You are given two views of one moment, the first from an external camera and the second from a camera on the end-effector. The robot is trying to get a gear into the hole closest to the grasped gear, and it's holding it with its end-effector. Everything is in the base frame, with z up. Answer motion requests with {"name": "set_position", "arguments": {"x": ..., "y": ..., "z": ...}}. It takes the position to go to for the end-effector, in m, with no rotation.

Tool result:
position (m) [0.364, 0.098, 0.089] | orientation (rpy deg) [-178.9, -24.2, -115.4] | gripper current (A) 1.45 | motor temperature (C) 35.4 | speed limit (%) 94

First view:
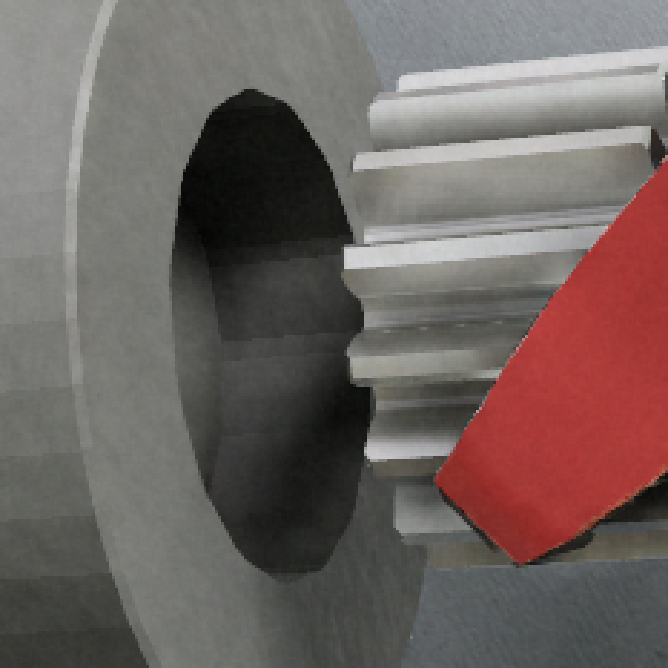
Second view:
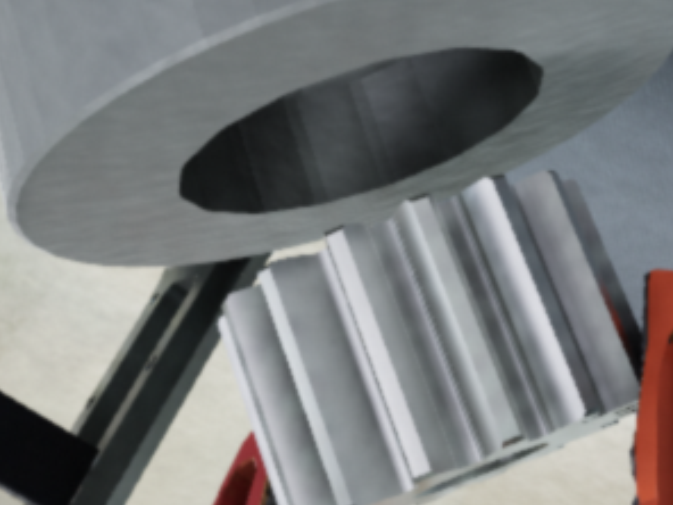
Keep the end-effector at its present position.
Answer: {"name": "set_position", "arguments": {"x": 0.364, "y": 0.098, "z": 0.089}}
